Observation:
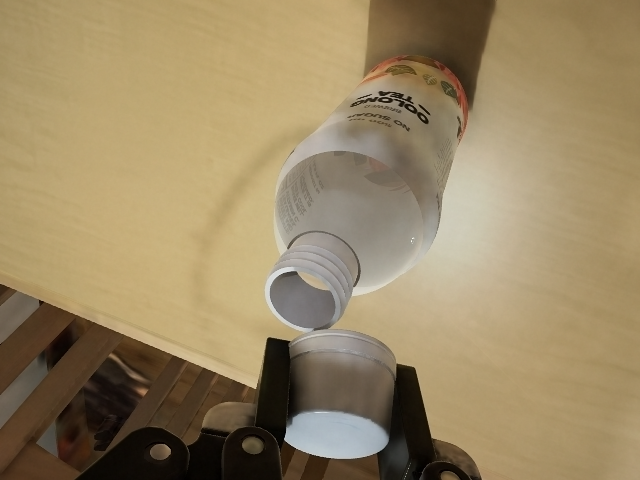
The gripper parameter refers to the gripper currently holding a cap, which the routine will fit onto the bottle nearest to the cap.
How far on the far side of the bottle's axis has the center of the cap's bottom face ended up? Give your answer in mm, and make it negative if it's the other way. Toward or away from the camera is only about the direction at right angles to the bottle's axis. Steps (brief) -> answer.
Leading end at (339, 360), bottle at (301, 300)
Gap along the axis ≈ 12.8 mm
Pushed straight on, it lands at (351, 332)
Its miss has a component of 6.3 px further from the camera
Scale that way ≈ 2.39 px/mm
Offset = 6.3 / 2.39 = 2.6 mm
So: +2.6
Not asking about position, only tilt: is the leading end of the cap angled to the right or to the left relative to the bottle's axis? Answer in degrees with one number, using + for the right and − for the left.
-16
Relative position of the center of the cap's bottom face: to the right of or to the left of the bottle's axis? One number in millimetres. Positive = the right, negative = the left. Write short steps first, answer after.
Leading end at (339, 360), bottle at (301, 300)
Gap along the axis ≈ 12.8 mm
Pushed straight on, it lands at (351, 332)
Its miss has a component of 58.3 px to the right
Scale that way ≈ 3.22 px/mm
Offset = 58.3 / 3.22 = 18.1 mm
So: +18.1
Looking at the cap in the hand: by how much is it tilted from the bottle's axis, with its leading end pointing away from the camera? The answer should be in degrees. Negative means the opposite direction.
-11
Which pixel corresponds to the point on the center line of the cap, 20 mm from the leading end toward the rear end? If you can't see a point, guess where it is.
(334, 425)
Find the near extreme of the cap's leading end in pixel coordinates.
(360, 331)
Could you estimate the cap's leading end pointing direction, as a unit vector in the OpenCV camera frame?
[0.10, -0.72, 0.68]
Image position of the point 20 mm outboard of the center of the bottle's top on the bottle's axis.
(277, 342)
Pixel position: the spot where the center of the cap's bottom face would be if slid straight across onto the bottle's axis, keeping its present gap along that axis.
(287, 326)
